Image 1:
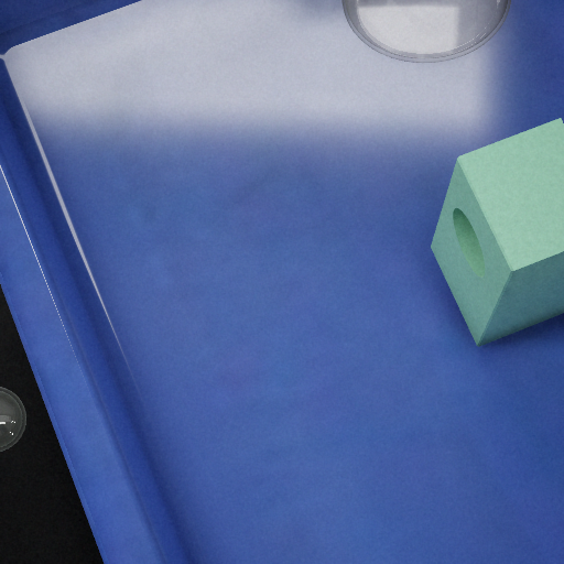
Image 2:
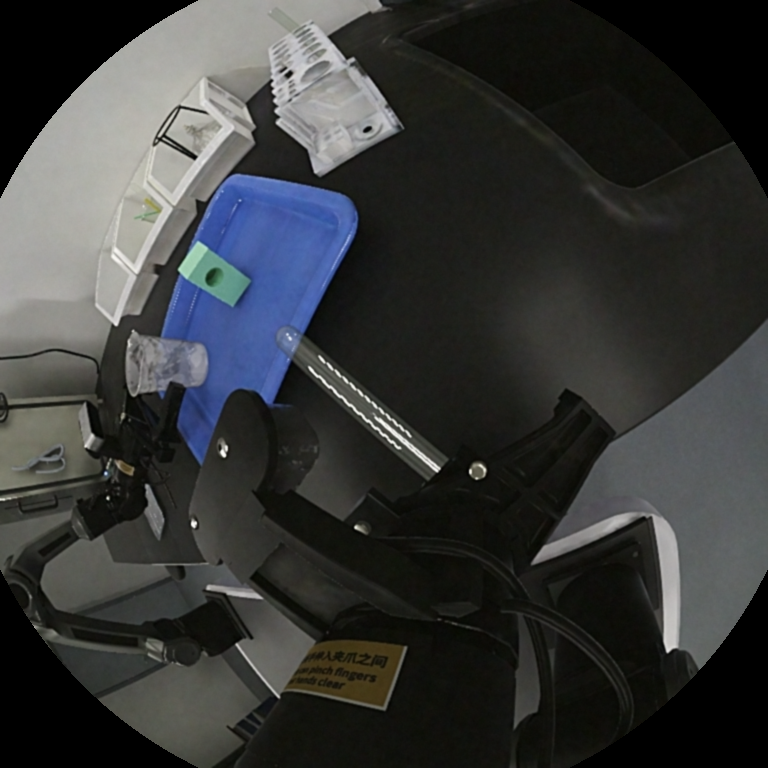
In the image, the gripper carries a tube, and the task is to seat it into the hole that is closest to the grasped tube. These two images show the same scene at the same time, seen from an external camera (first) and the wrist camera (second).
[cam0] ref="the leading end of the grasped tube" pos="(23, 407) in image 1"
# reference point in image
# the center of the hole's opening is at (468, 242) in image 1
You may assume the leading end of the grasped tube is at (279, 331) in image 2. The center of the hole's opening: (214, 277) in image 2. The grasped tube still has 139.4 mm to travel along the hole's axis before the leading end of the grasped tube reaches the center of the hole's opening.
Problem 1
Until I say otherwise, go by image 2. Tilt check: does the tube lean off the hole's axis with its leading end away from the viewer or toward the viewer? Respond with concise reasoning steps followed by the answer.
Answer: If it were straight, the tube would be seen about 48° from end-on
It's seen about 58° from end-on
Its back end leans 58 - 48 = 10° away from the viewer, so its leading end points toward the viewer
Answer: toward
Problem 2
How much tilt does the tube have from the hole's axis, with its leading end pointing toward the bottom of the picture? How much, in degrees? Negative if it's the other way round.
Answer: -3
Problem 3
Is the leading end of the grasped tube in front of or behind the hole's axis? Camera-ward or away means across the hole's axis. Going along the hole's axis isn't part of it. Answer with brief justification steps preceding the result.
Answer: Image 2: leading end at (279, 331), hole at (214, 277)
Image 1: leading end at (23, 407), hole at (468, 242)
Let g be the gap along the axis, d the offset away from image 2's camera, and s the offset downward in image 2
s ≈ -0.4 mm
In image 2 it looks 61.3 mm out along the axis: 0.52 g + 0.86 d = 61.3
In image 1 it looks 131.8 mm out along the axis: 0.97 g + 0.25 d + 0.05 s = 131.8
Solving: g = 139.2 mm, d = -12.9 mm
Answer: in front
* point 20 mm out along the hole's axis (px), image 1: (407, 266)
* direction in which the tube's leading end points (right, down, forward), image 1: [0.94, -0.35, -0.04]
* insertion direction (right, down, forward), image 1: [0.92, -0.36, 0.14]
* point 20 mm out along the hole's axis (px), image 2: (221, 283)
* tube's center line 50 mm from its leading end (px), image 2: (327, 374)
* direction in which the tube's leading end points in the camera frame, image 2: [-0.75, -0.63, 0.18]
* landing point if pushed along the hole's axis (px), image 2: (207, 270)
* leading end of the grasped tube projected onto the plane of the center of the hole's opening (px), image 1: (476, 232)
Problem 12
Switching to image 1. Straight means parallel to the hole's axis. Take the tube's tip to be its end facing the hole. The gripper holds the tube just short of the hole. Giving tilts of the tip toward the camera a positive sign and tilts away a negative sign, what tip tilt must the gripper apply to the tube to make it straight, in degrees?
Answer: -11°
